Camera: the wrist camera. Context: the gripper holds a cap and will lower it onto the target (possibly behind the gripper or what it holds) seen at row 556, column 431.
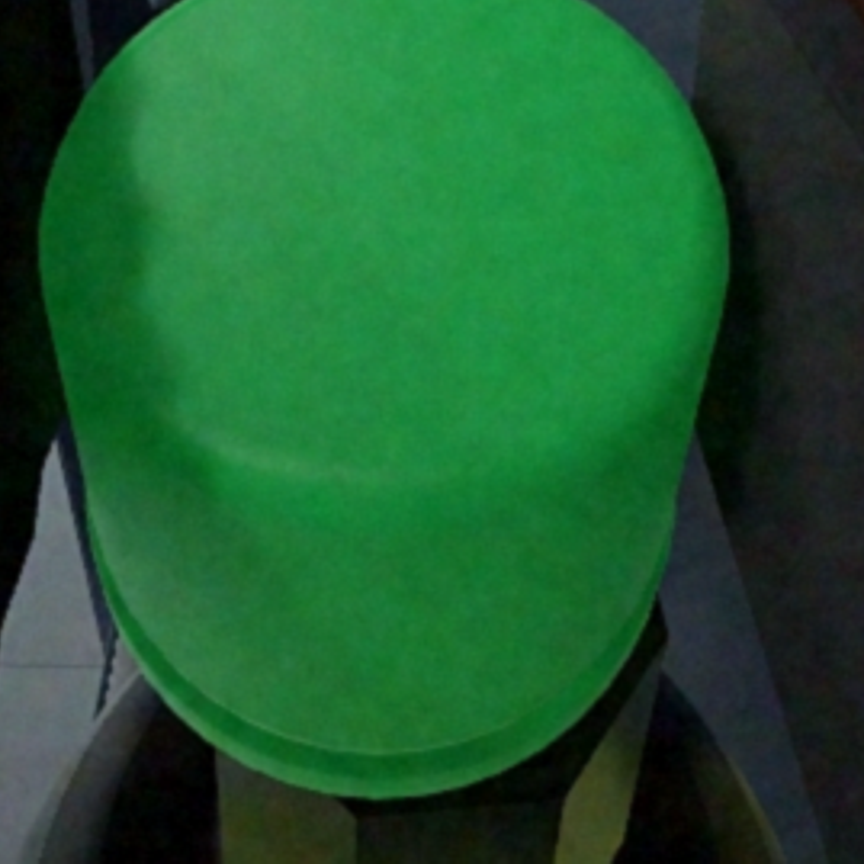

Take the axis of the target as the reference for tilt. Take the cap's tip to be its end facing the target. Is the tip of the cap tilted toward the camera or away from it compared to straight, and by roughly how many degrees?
Away from the camera, 9°
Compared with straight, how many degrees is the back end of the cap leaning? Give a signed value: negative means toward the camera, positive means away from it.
-9°
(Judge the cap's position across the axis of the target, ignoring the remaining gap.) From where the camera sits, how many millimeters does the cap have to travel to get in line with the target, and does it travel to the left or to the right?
3 mm, to the right
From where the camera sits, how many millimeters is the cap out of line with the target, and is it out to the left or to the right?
3 mm, to the left
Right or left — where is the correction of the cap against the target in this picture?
Right
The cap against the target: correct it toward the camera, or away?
toward the camera
